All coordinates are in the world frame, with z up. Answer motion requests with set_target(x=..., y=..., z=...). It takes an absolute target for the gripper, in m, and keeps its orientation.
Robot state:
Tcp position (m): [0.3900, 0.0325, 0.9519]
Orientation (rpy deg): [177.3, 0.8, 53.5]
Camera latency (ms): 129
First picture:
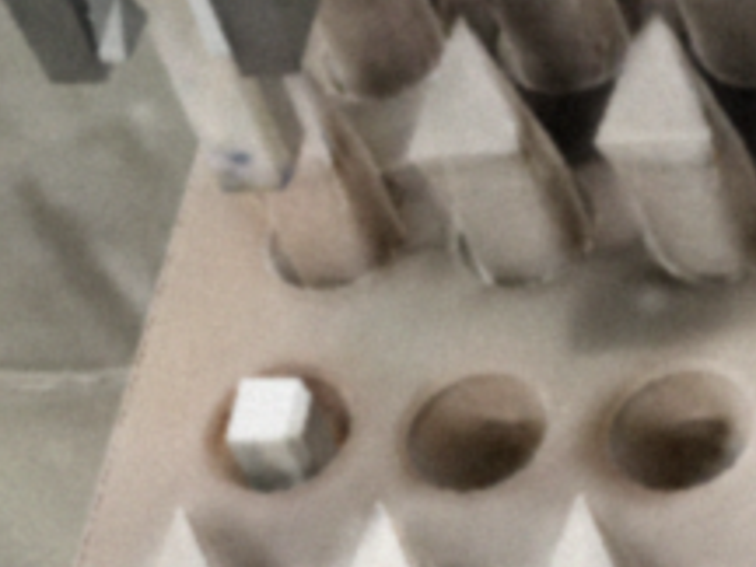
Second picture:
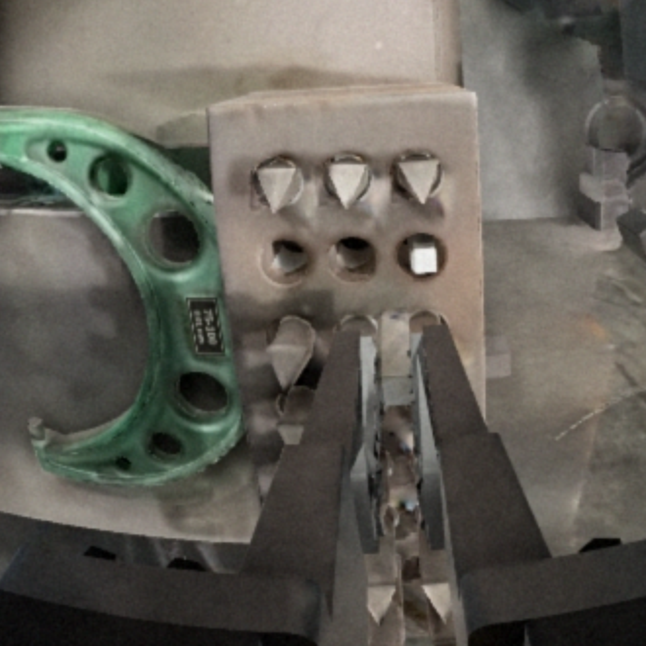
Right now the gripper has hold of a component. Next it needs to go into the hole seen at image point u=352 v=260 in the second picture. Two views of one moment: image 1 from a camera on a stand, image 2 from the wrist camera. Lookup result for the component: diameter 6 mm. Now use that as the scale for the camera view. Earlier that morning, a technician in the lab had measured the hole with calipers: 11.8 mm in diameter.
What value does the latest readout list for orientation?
[177.3, 0.8, 53.5]
